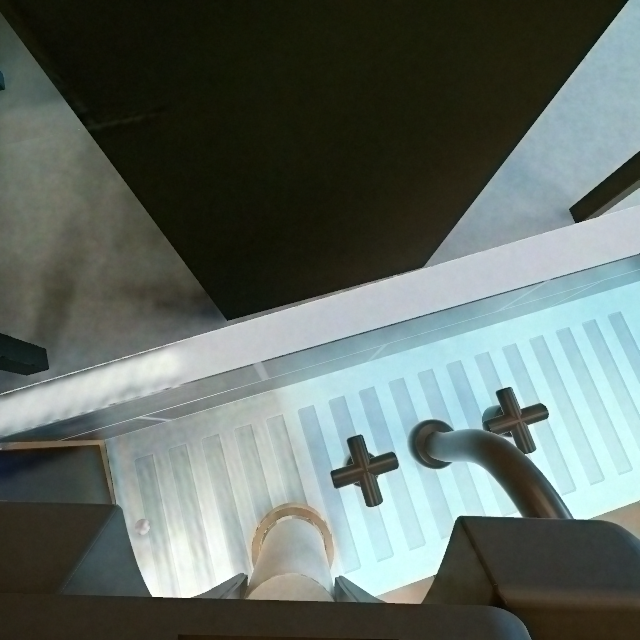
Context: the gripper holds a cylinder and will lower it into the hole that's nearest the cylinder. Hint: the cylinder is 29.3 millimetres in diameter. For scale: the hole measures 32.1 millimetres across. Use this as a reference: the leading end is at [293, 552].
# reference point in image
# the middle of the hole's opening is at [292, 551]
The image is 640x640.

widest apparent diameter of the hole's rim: 74 px
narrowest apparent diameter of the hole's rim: 66 px
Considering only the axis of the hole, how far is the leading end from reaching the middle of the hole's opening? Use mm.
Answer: Unclear when looking along the axis: probably 0 to 20 mm. A look from the side would help.
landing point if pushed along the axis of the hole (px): [293, 546]
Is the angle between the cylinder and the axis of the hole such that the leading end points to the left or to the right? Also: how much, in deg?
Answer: right, 1°
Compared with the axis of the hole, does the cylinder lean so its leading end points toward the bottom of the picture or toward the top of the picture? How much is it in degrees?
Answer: down, 1°
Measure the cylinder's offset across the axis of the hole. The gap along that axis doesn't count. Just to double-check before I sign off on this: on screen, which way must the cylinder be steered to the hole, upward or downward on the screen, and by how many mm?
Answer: Downward, 2 mm
